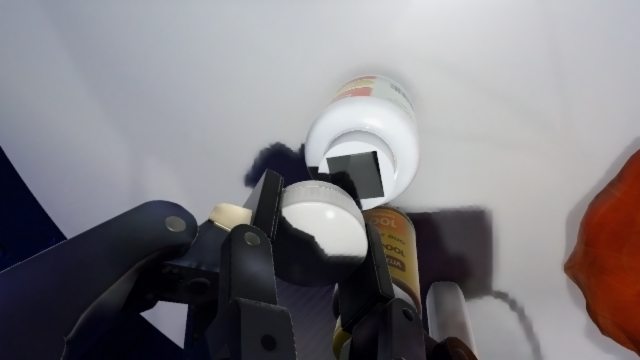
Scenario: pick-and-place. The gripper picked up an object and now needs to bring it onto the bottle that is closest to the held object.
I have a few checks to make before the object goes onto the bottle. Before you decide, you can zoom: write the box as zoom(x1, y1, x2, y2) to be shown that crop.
zoom(210, 110, 440, 340)
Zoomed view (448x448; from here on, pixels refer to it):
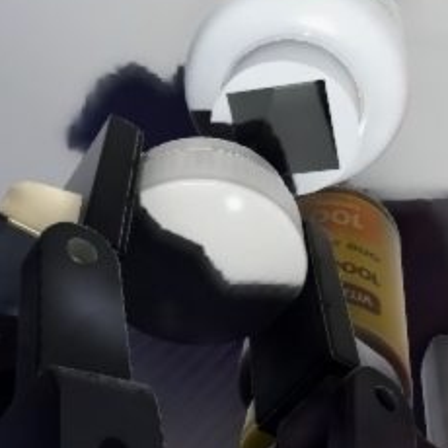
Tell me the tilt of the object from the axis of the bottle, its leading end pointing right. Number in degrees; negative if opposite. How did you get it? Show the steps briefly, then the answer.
Leading end at x=201, y=214
10 mm back along its center line: x=200, y=246
If it were straight, that would be at x=190, y=243
The difference has a component of 10.7 px right
At about 5.27 px/mm, that's 10.7 / 5.27 = 2.0 mm
Its back end leans asin(2.0 / 10) = 12° that way, so its leading end points left
=> -12
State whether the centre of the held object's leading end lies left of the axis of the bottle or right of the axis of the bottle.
left
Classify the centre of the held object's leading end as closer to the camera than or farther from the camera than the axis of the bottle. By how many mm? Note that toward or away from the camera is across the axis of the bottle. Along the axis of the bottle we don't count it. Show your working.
Leading end at x=201, y=214, bottle at x=283, y=131
Gap along the axis ≈ 17.7 mm
Pushed straight on, it lands at x=218, y=172
Its miss has a component of 59.6 px farther from the camera
Scale that way ≈ 3.99 px/mm
Offset = 59.6 / 3.99 = 14.9 mm
=> 14.9 mm farther
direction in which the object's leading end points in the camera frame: [0.00, -0.50, 0.87]
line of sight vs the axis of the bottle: 26°
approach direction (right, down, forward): [0.20, -0.43, 0.88]
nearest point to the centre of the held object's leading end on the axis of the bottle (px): x=273, y=171
